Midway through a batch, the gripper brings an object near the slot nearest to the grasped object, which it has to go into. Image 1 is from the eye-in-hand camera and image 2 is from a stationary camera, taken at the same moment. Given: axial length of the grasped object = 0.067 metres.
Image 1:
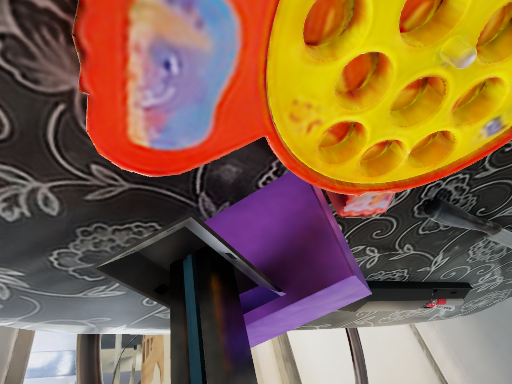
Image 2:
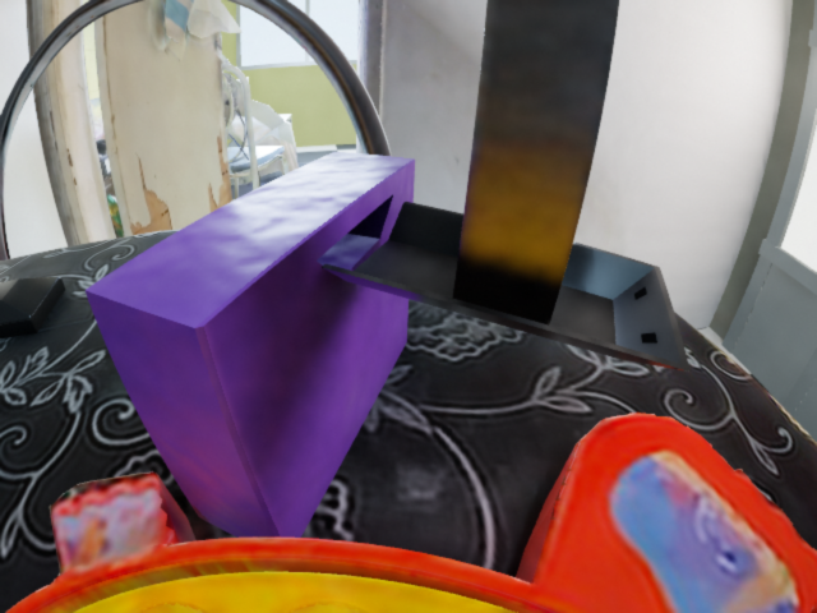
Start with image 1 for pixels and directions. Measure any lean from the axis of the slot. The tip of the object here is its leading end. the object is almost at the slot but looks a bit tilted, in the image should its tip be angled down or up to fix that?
its tip should be angled up.

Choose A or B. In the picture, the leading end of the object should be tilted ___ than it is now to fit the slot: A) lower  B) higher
B

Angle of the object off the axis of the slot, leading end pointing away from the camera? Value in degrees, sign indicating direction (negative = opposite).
1

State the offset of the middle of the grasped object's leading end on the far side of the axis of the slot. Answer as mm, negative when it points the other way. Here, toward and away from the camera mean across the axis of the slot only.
1

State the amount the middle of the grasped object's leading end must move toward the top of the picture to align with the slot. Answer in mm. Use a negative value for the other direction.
-1
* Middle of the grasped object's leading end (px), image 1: (241,300)
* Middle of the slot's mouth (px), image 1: (244,303)
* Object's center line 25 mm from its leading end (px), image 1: (210,280)
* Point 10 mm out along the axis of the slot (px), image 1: (232,297)
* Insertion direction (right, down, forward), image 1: [0.51, 0.50, 0.70]
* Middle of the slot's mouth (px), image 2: (362,239)
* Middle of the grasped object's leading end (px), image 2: (370,244)
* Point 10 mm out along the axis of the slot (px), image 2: (404,246)
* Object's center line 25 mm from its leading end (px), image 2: (477,271)
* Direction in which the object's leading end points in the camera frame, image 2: [-0.93, -0.27, 0.27]
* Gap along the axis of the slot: 2 mm
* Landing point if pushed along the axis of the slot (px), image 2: (363,243)
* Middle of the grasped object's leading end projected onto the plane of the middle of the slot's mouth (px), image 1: (242,301)
